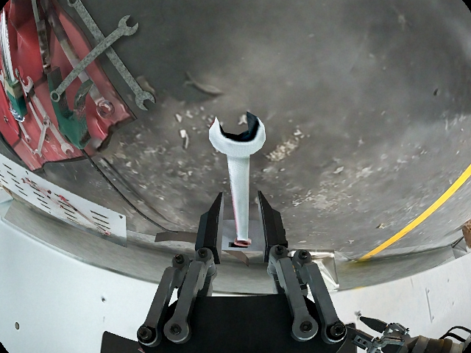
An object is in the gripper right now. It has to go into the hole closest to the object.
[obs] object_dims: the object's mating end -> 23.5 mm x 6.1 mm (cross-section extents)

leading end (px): (242, 244)
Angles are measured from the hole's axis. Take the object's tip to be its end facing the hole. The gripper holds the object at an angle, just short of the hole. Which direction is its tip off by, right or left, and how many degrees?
Left, 2 degrees
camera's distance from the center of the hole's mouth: 29.7 cm
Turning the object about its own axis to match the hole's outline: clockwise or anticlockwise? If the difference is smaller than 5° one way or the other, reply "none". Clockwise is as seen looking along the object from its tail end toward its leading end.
none
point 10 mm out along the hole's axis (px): (237, 244)
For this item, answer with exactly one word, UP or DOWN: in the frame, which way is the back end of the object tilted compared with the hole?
UP
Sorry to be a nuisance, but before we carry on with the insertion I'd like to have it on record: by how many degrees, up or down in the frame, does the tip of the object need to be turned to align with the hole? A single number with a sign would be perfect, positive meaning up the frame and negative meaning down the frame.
+13°
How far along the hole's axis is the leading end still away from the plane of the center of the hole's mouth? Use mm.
Unclear when looking along the axis: probably 0 to 9 mm. A look from the side would help.
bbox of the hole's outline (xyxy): [229, 242, 246, 247]
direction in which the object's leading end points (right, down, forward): [0.05, 0.59, 0.81]
